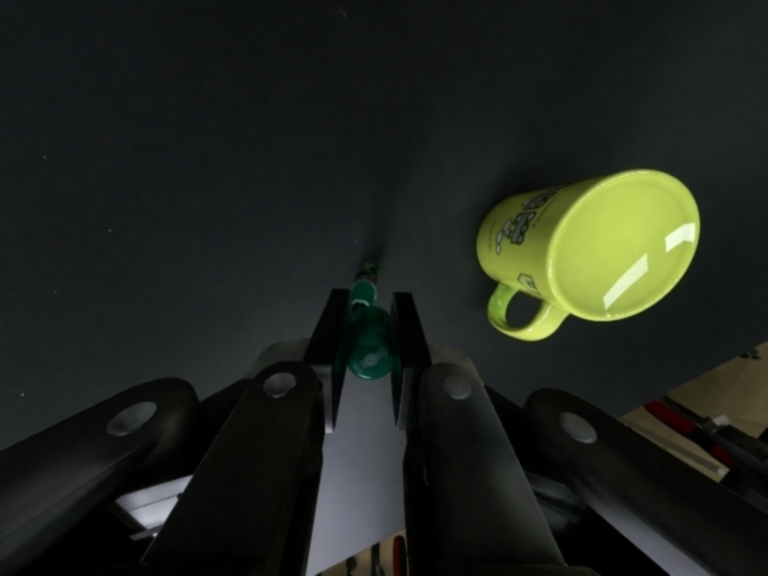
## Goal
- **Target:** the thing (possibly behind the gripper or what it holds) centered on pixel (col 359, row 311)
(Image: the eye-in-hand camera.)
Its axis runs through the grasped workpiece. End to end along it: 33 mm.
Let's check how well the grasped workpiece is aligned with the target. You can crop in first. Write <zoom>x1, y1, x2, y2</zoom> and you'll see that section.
<zoom>320, 290, 450, 420</zoom>
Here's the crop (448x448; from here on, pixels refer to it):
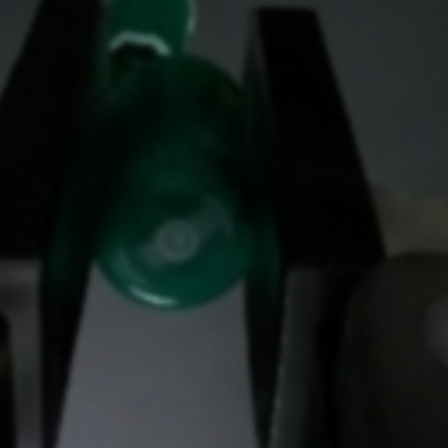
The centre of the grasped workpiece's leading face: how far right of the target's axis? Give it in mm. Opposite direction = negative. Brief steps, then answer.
Leading end at [178, 120], target at [134, 74]
Gap along the axis ≈ 14.2 mm
Pushed straight on, it lands at [182, 78]
Its miss has a component of 47.3 px right
Scale that way ≈ 7.13 px/mm
Offset = 47.3 / 7.13 = 6.6 mm
Final answer: 6.6
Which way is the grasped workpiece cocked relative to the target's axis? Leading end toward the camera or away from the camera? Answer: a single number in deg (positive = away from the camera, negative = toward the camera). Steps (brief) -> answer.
If it were straight, the grasped workpiece would be seen about 24° from end-on
It's seen about 17° from end-on
Its back end leans 24 - 17 = 7° toward the camera, so its leading end points away from the camera
Final answer: 7
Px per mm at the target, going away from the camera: 6.7
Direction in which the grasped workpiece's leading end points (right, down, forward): [-0.05, -0.13, 0.99]
